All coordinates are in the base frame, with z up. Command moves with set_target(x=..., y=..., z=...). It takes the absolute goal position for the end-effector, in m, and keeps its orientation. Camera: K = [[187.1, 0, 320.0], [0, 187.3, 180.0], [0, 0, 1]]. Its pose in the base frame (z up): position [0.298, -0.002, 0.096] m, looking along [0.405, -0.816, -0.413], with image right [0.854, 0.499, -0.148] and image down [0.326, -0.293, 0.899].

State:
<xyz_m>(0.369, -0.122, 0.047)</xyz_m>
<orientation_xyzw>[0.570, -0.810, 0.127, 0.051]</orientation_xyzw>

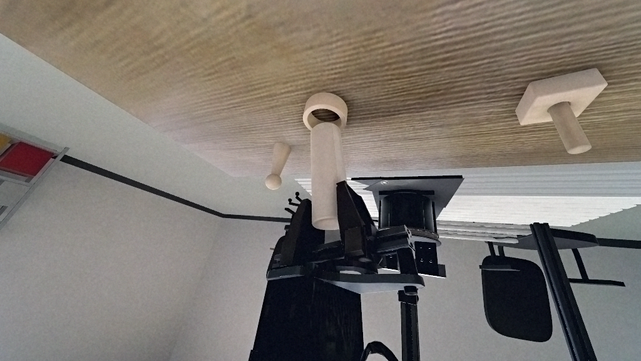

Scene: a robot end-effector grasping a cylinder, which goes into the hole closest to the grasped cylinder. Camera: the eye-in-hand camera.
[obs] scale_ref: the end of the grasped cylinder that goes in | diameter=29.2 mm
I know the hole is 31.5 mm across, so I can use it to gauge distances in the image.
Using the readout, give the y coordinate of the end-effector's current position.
-0.122 m
